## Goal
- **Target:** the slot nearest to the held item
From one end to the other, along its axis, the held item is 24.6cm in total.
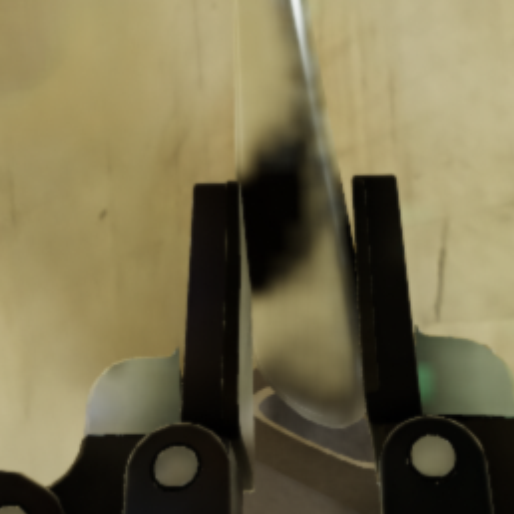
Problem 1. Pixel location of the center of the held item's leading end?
(312, 410)
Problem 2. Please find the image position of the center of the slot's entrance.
(327, 425)
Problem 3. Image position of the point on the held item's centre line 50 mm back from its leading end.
(283, 154)
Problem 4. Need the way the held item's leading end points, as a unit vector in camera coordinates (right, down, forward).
[0.09, 0.85, 0.52]
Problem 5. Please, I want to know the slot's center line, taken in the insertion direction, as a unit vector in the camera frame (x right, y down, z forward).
[0.10, 0.95, 0.30]
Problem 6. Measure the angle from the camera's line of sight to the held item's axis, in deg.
42°
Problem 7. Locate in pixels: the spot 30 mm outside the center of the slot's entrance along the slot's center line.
(310, 258)
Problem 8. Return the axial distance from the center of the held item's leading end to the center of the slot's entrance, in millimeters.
4.3 mm
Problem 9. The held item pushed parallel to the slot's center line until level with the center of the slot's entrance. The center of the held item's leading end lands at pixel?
(314, 433)
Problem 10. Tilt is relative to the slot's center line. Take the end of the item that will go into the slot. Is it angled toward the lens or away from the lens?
Away from the lens
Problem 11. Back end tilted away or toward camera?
toward
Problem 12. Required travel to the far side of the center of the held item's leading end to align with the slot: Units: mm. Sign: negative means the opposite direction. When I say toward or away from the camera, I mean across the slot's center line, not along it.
1.9
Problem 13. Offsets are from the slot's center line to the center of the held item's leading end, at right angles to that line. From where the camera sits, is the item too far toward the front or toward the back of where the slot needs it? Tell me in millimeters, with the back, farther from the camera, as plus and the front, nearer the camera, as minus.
-1.9 mm
